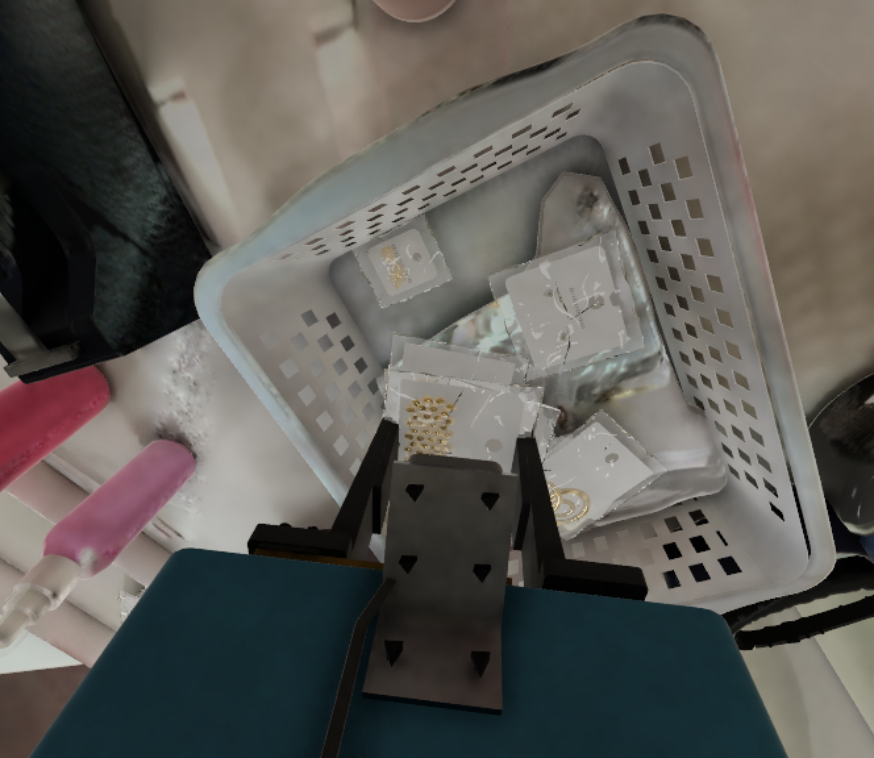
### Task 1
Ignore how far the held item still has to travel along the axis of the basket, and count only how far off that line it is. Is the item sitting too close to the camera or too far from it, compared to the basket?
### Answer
Too close
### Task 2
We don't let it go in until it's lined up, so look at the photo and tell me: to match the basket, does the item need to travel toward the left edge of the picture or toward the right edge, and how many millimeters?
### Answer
Toward the right edge, 30 mm
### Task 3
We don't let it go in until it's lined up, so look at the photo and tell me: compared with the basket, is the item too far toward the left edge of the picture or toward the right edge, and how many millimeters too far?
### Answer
Toward the left edge, 30 mm
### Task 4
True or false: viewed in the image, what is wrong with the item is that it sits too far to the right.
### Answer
False
